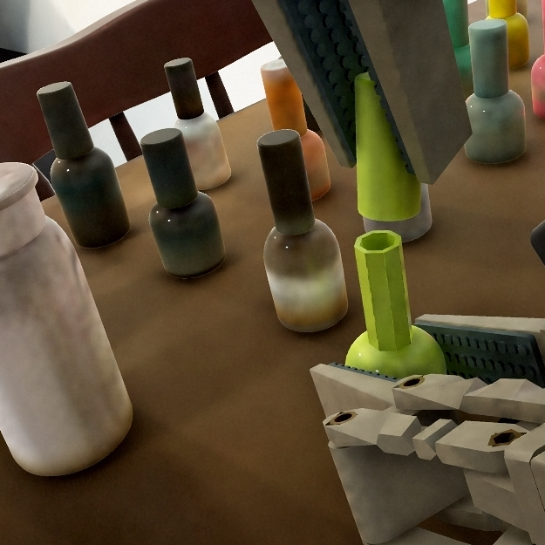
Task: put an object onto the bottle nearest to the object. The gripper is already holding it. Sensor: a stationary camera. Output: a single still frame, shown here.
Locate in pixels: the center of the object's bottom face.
(389, 211)

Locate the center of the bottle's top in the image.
(377, 241)

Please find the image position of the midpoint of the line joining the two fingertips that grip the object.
(401, 141)

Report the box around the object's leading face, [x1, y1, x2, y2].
[358, 201, 420, 222]

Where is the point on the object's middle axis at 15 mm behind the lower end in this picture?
(388, 157)

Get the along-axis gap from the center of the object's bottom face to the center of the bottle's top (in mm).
6 mm

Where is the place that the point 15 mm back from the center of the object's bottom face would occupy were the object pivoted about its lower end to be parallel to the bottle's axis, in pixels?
(382, 161)

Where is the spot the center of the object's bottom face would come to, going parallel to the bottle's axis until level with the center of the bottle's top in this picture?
(391, 231)

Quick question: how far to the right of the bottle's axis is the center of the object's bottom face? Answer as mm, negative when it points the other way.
4

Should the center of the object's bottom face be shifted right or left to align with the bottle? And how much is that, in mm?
left, 4 mm

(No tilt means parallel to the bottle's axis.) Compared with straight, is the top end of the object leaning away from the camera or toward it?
Away

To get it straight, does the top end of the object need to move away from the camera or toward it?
Toward

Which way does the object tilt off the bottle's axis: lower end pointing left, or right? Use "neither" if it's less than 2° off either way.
left

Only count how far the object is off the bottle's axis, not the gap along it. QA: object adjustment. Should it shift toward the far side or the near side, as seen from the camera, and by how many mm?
Near side, 4 mm

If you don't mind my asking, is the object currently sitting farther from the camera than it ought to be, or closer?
farther
